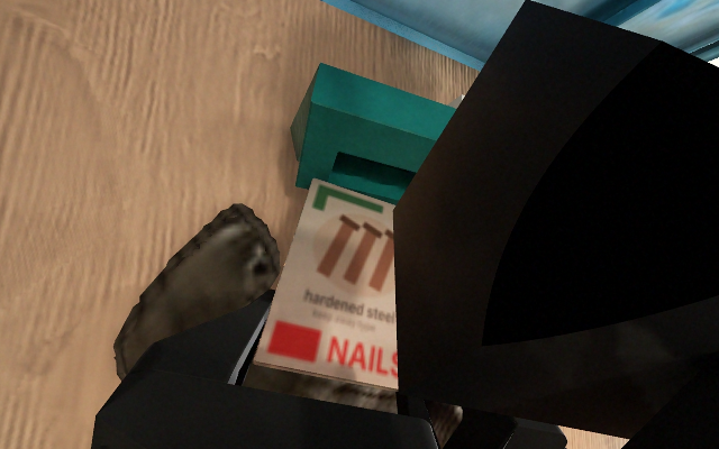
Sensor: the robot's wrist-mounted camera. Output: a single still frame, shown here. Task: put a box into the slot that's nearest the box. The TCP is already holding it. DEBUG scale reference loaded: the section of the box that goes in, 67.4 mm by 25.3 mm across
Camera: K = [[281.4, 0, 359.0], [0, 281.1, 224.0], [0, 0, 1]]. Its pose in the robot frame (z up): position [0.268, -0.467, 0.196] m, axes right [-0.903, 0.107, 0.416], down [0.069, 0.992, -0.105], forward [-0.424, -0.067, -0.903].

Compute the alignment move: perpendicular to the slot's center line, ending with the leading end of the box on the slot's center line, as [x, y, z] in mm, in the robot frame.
[-8.5, -4.7, 19.1]
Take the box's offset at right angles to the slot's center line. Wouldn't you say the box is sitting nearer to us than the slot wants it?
No
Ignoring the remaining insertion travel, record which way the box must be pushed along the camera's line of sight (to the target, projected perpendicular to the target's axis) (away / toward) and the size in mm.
Toward, 14.6 mm
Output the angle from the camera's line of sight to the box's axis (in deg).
55 degrees
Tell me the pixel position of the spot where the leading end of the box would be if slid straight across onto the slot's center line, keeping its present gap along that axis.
(390, 192)
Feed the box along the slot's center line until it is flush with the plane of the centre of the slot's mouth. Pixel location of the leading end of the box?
(363, 198)
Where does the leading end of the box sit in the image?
(363, 207)
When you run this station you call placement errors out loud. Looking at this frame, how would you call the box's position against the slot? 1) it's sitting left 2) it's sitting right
1
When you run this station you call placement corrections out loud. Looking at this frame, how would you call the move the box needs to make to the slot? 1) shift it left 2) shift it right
2
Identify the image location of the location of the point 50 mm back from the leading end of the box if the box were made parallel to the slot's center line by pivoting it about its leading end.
(357, 287)
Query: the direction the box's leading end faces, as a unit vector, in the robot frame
[-0.42, -0.85, -0.32]
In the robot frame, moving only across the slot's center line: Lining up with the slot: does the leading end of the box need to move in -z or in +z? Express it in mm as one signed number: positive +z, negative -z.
19.1
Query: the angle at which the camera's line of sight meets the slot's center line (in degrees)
50 degrees
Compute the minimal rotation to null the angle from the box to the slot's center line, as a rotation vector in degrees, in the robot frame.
[2, -3, 4]
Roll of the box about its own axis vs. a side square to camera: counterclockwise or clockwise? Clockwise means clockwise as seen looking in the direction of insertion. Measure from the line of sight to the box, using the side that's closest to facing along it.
Clockwise
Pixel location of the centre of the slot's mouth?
(390, 183)
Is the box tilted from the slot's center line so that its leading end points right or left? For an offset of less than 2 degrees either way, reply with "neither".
Right
